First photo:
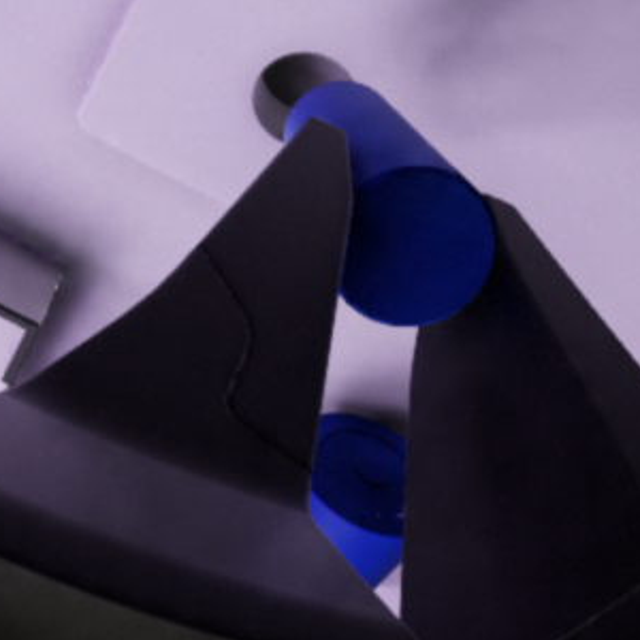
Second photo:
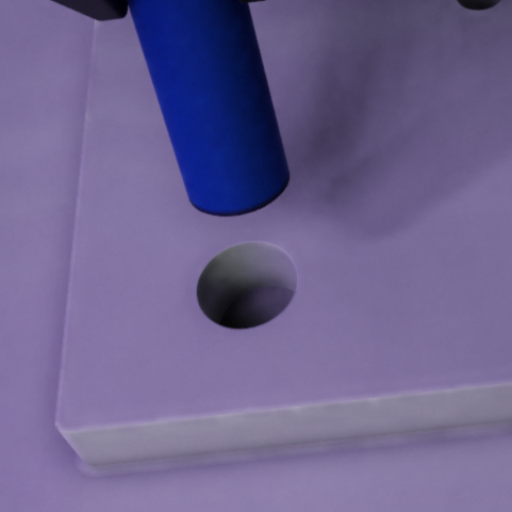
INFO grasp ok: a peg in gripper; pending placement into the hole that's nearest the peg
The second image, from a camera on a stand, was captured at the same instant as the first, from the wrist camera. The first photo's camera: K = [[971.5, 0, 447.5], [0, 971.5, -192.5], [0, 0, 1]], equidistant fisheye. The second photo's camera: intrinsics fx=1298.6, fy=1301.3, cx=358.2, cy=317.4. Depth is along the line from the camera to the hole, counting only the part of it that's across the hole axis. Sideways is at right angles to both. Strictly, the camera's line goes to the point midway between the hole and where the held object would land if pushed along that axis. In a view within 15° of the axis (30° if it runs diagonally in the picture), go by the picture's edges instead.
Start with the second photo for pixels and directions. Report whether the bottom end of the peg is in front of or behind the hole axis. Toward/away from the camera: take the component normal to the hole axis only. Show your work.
The second photo: leading end at (239, 186), hole at (246, 284)
The first photo: leading end at (341, 136), hole at (306, 101)
Let g be the gap along the axis, d the offset away from the second photo's camera, and s the offset to the right in the second photo
s ≈ 4.9 mm
In the second photo it looks 14.3 mm out along the axis: 0.59 g + 0.81 d - 0.02 s = 14.3
In the first photo it looks 4.4 mm out along the axis: 0.43 g - 0.9 d + 0.07 s = 4.4
Solving: g = 18.5 mm, d = 4.3 mm
Answer: Behind

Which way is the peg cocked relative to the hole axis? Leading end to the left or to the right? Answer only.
Left

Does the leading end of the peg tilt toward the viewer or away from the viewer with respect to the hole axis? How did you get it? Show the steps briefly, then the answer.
If it were straight, the peg would be seen about 40° from end-on
It's seen about 56° from end-on
Its back end leans 56 - 40 = 16° away from the viewer, so its leading end points toward the viewer
Answer: Toward
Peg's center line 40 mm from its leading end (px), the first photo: (395, 221)
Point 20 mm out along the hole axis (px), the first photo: (301, 161)
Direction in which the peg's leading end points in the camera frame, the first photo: [-0.24, 0.11, 0.96]
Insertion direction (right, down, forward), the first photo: [-0.10, -0.13, 0.99]
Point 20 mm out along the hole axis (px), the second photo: (215, 213)
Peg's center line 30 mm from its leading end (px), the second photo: (191, 13)
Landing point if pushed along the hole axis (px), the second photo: (266, 253)
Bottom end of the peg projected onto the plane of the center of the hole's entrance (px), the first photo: (341, 82)

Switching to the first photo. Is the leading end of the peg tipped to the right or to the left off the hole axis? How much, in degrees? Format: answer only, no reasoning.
Left, 7°

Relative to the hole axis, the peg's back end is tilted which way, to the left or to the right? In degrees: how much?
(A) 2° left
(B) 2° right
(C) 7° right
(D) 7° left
C

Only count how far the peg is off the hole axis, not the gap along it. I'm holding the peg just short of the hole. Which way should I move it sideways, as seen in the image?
Left.

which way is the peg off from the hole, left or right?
right
